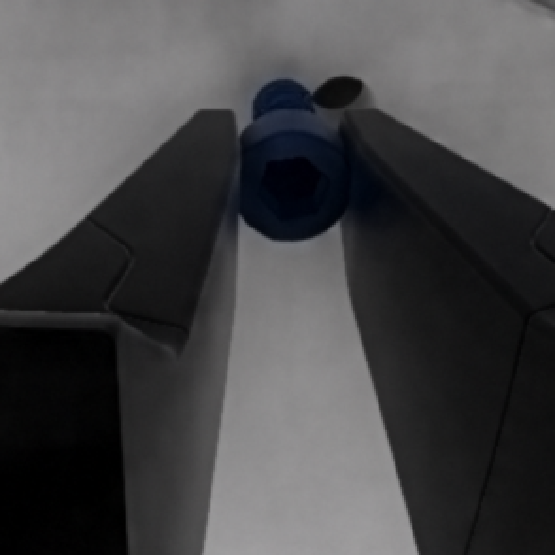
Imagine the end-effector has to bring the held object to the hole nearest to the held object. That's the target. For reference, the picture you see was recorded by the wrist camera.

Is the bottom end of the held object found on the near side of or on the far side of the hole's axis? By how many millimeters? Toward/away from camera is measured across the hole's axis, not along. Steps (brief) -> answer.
Leading end at [282, 107], hole at [343, 109]
Gap along the axis ≈ 2.8 mm
Pushed straight in, it lands at [282, 101]
Its miss has a component of 21.3 px to the near side
Scale that way ≈ 7.05 px/mm
Offset = 21.3 / 7.05 = 3.0 mm
Answer: 3.0 mm to the near side
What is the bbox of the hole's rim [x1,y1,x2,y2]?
[309, 77, 375, 140]
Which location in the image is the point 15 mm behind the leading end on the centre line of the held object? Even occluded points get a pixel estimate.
[287, 146]
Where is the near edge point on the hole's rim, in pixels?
[336, 77]
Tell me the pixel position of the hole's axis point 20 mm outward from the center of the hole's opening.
[359, 161]
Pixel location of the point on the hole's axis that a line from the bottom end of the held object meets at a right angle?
[345, 115]
